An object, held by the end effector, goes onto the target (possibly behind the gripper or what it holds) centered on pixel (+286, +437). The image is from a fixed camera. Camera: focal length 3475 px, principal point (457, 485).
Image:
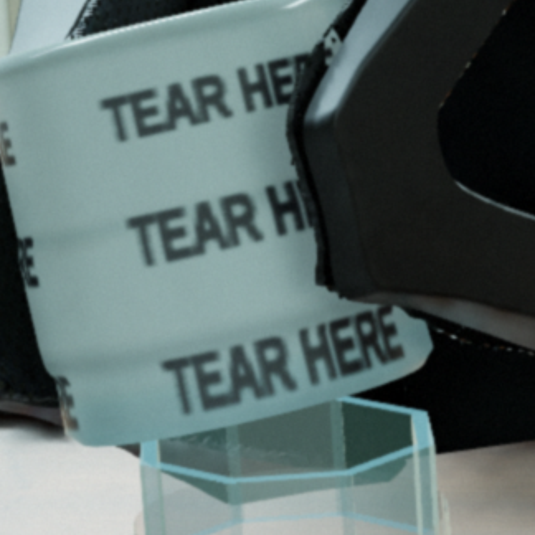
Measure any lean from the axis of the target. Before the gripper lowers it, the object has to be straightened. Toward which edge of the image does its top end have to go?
Right
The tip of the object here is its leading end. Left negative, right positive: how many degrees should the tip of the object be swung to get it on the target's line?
-9°
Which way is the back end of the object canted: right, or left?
It's canted left.
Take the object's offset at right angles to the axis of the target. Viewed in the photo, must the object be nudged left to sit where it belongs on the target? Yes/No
No
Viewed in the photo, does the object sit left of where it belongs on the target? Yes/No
Yes
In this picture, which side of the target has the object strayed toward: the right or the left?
It has strayed toward the left.
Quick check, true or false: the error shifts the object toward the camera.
True
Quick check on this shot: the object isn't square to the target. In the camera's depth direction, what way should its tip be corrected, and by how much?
Away from the camera, 10°
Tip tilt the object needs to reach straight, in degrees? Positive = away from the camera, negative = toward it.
+10°
